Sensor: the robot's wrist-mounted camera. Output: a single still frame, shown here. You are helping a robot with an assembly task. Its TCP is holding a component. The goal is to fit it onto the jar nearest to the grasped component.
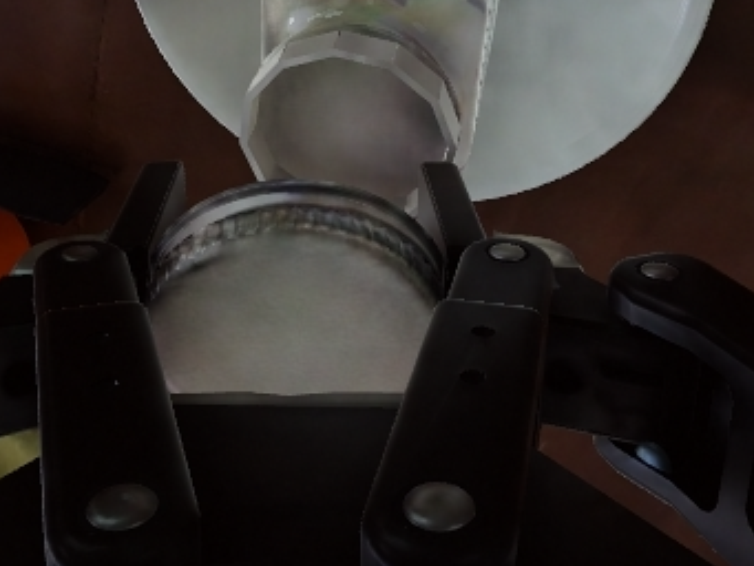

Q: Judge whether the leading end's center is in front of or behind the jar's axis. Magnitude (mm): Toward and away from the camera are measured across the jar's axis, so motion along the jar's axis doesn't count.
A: 1.5 mm behind

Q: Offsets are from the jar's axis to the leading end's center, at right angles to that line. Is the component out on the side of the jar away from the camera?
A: Yes

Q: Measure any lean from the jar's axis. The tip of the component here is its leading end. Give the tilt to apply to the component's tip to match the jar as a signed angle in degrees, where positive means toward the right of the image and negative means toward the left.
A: +11°
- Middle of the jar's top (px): (345, 145)
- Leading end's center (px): (298, 295)
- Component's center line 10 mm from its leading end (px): (295, 346)
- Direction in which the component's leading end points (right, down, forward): [0.00, -0.57, 0.82]

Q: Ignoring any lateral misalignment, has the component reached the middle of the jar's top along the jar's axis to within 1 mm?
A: No
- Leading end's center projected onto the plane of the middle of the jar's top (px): (346, 153)
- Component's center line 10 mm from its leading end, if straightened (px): (281, 345)
